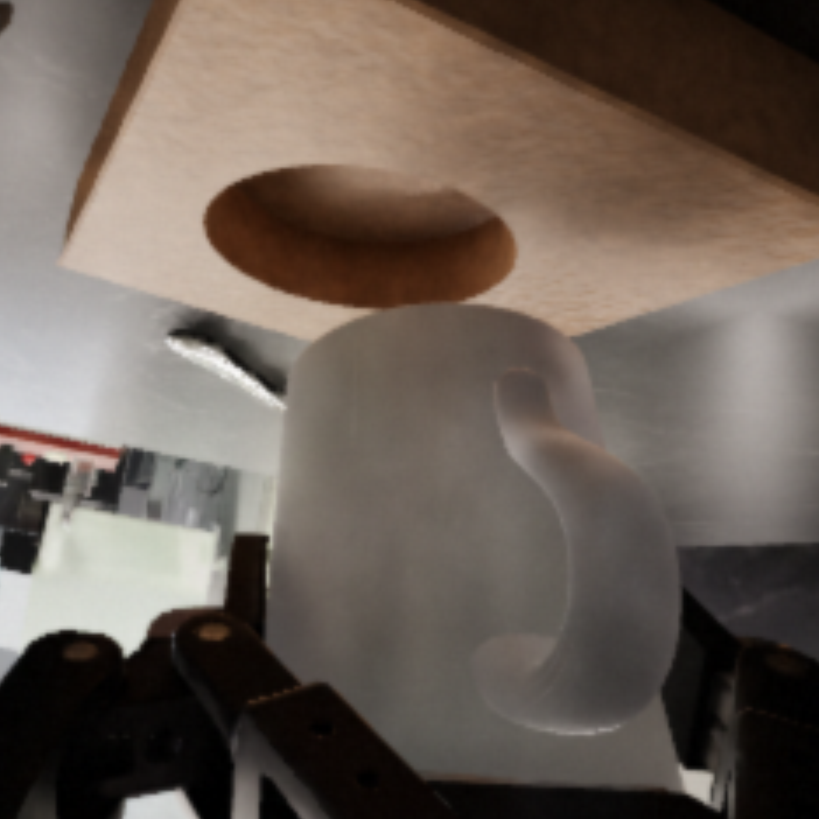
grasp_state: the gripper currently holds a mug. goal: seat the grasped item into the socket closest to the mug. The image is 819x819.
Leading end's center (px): (430, 382)
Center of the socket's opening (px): (355, 250)
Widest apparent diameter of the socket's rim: 315 px
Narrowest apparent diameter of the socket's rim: 141 px
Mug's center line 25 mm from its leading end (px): (436, 486)
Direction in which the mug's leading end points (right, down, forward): [0.06, -0.87, 0.48]
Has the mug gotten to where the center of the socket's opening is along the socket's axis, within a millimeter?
No
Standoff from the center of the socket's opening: 27.7 mm
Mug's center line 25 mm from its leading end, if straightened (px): (418, 492)
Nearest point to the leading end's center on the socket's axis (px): (338, 364)
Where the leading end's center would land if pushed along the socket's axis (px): (444, 268)
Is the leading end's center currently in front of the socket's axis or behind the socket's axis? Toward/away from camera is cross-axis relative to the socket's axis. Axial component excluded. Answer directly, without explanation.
Behind
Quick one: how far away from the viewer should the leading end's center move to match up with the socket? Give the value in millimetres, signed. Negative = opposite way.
-5.0
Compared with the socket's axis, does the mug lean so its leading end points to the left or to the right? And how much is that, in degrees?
7 degrees left
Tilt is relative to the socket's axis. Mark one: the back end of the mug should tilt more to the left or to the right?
left
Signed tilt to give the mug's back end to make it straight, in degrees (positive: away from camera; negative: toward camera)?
+14°
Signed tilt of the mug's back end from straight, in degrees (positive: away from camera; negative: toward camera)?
-14°
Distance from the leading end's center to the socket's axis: 21.2 mm
